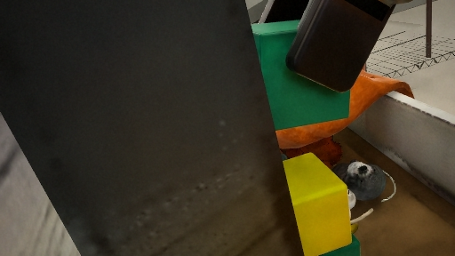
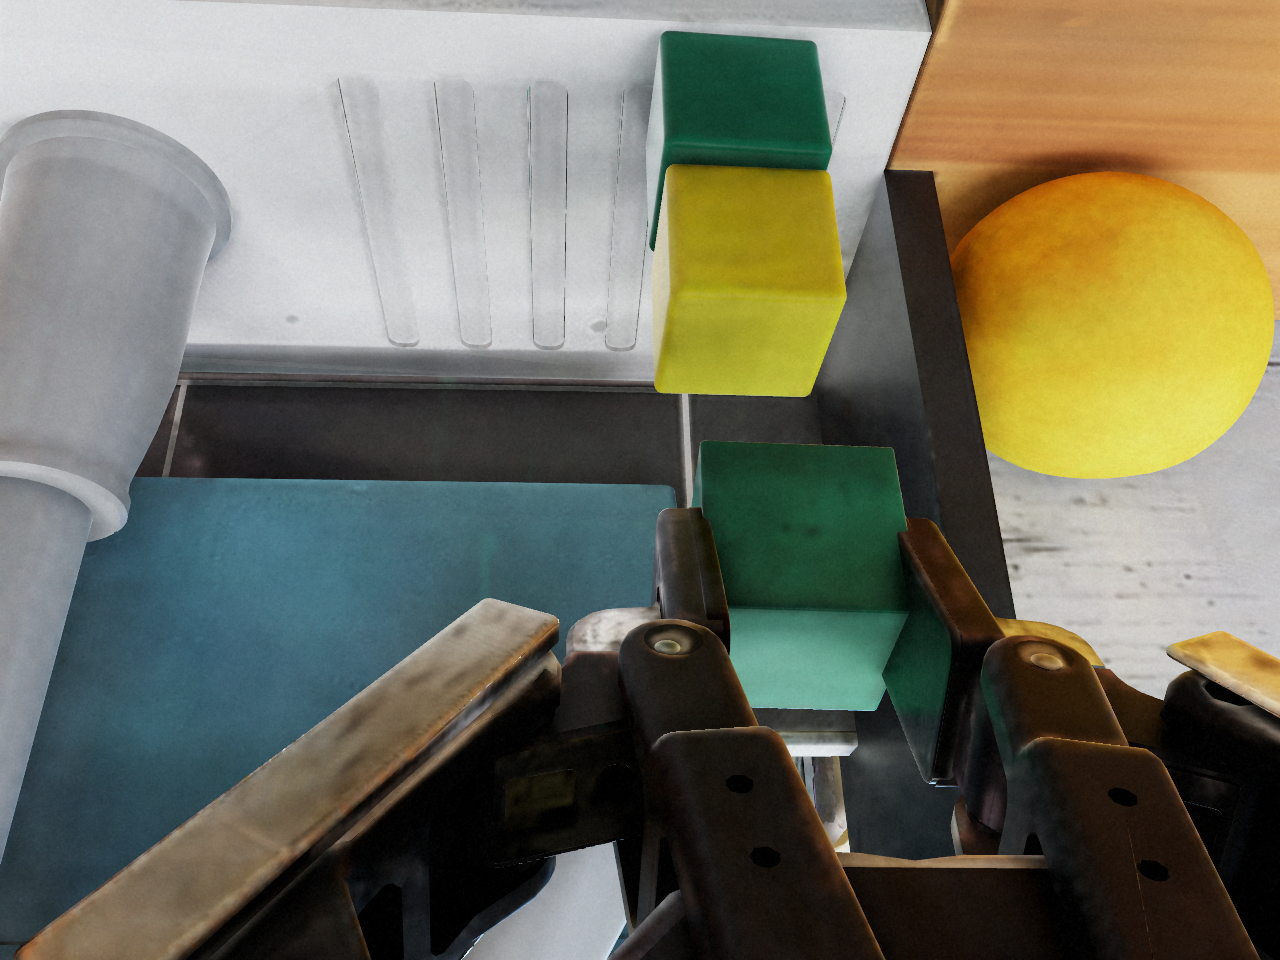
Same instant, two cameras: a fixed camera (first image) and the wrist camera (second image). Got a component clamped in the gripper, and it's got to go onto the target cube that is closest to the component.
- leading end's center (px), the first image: (288, 112)
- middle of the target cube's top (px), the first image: (293, 176)
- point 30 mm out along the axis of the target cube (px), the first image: (281, 107)
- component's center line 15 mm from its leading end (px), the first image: (287, 69)
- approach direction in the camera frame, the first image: [0.22, 0.88, 0.42]
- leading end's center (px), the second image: (783, 501)
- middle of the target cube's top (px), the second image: (745, 351)
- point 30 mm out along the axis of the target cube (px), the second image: (758, 505)
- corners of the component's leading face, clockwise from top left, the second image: (700, 438), (894, 445), (855, 556), (684, 550)
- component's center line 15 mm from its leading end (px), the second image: (790, 579)
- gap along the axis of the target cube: 29.5 mm
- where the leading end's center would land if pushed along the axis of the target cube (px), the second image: (768, 350)
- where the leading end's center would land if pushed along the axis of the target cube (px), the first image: (299, 181)
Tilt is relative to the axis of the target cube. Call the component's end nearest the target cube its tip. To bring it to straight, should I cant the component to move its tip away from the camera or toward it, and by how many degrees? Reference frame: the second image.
Tip toward the camera, 10°
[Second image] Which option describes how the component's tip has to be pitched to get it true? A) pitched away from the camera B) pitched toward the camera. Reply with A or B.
B
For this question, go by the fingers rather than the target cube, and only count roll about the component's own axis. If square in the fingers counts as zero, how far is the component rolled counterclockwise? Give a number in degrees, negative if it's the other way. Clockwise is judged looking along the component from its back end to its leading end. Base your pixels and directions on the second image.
0
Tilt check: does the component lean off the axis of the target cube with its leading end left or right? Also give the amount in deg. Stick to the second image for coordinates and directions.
0°
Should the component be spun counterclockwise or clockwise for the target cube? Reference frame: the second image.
Clockwise
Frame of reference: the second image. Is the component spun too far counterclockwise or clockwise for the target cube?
Counterclockwise
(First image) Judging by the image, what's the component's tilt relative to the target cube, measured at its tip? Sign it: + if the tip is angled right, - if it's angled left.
-8°
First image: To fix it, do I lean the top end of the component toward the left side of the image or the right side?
Left side
